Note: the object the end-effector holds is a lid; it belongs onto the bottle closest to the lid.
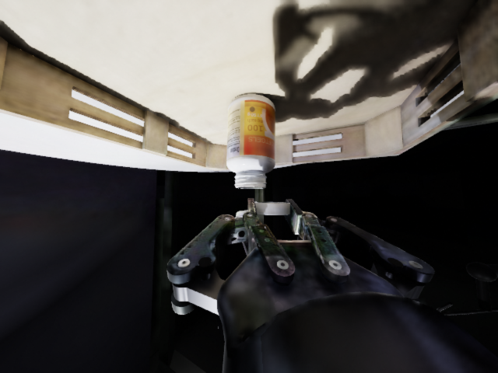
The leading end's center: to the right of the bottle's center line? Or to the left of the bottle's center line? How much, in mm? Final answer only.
23.1 mm right
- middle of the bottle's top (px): (250, 187)
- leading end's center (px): (271, 202)
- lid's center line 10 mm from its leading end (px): (271, 211)
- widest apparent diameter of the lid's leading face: 37 px
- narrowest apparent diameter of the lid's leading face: 1 px
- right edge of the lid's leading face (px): (289, 202)
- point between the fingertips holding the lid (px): (269, 206)
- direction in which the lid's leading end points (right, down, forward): [0.02, -1.00, 0.07]
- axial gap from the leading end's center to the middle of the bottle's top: 16.1 mm
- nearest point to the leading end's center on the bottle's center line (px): (250, 201)
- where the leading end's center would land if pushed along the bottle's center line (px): (271, 187)
